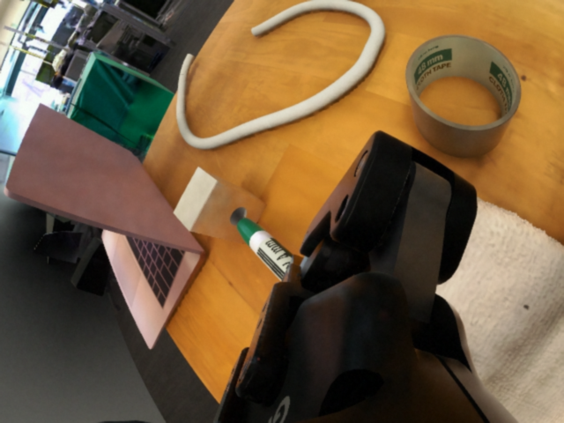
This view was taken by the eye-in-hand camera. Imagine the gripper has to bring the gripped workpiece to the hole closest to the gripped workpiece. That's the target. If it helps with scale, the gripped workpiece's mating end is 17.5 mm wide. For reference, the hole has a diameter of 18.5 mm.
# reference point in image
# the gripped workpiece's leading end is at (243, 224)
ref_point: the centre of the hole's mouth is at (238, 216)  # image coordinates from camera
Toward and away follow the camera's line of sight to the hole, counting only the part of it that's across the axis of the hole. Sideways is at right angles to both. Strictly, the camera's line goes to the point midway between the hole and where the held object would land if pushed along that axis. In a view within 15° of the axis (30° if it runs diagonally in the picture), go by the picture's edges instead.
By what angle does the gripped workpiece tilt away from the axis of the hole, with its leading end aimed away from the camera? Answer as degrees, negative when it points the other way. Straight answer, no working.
+21
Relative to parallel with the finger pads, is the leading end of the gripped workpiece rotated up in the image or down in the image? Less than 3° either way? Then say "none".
none
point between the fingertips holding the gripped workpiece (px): (299, 281)
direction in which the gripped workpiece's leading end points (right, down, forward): [-0.47, -0.33, 0.82]
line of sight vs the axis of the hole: 50°
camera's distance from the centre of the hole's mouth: 23.3 cm
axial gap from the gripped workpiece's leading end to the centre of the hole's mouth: 12.0 mm
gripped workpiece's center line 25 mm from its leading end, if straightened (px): (262, 240)
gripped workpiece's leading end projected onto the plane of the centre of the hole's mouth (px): (235, 217)
